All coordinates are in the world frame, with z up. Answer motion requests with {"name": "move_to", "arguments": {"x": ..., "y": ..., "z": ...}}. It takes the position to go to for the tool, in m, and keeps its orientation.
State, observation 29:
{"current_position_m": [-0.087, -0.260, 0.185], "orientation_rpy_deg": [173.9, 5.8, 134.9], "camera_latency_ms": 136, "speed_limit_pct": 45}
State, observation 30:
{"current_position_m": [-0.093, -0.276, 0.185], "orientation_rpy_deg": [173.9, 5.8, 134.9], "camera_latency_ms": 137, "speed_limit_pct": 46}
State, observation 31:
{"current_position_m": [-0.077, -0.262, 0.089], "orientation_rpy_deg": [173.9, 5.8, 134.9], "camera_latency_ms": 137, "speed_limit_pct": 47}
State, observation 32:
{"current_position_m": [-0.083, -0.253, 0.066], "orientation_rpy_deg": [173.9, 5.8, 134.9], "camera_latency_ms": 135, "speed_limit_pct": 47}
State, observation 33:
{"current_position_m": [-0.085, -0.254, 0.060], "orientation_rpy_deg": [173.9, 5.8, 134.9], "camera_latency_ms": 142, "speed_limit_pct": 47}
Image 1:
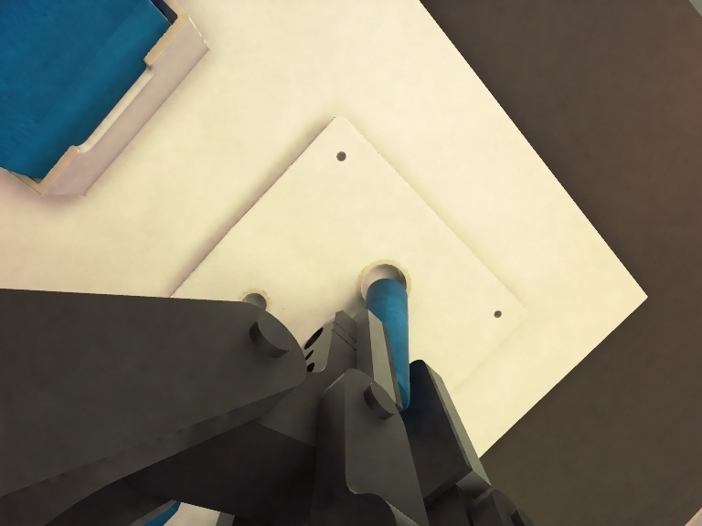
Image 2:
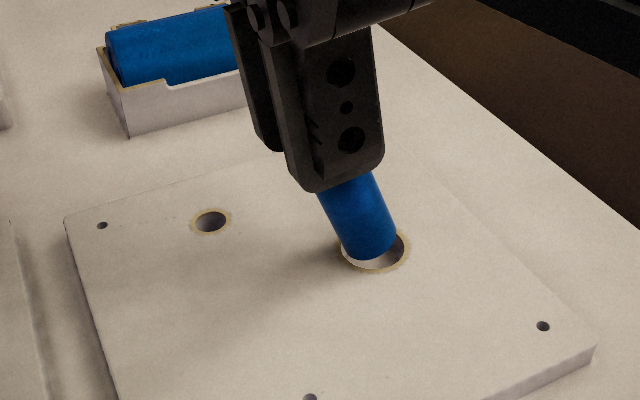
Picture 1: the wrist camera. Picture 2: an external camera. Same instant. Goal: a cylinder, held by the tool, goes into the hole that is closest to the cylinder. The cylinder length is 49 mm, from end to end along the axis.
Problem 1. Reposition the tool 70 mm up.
{"name": "move_to", "arguments": {"x": -0.085, "y": -0.254, "z": 0.130}}
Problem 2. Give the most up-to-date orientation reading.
[173.9, 5.8, 134.9]
